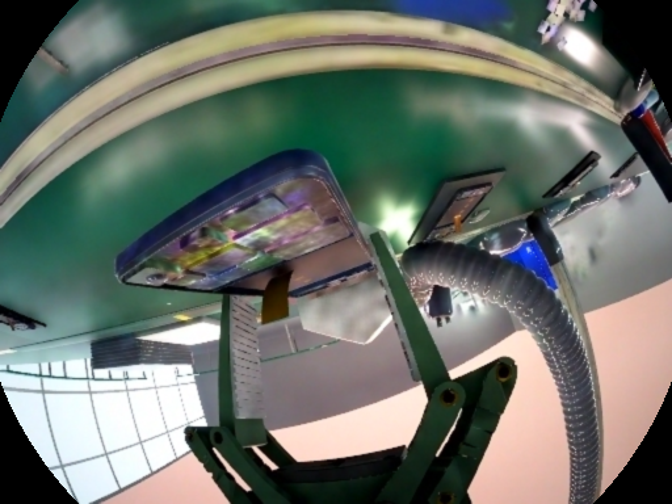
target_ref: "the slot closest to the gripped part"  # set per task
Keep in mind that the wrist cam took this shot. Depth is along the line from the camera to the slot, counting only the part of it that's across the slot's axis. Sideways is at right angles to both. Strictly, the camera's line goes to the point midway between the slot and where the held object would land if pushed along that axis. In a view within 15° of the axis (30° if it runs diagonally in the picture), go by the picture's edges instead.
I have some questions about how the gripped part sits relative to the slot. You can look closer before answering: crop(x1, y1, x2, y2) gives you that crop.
crop(100, 50, 480, 430)
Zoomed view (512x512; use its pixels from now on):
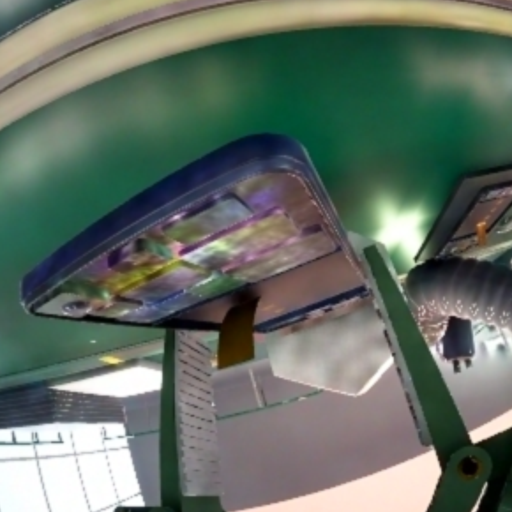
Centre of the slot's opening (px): (328, 311)
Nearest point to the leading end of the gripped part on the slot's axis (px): (318, 306)

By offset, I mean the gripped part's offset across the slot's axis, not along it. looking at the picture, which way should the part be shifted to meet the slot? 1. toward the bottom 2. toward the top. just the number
2

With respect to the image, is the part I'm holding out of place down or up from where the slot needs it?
down

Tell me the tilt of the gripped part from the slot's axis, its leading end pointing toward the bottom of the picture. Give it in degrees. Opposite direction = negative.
-2

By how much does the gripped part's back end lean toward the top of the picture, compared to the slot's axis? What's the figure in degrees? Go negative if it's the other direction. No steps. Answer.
-2
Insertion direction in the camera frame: [0.32, 0.26, 0.91]
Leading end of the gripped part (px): (316, 310)

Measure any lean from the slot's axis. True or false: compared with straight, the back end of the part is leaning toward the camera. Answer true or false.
true

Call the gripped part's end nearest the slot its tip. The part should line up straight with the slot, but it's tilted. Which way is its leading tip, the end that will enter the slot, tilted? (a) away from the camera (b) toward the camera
a
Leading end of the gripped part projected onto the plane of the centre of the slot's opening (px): (326, 315)
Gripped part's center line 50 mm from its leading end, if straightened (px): (283, 294)
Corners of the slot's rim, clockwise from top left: (276, 322), (378, 283), (384, 298), (280, 337)
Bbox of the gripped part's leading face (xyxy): [268, 286, 367, 332]
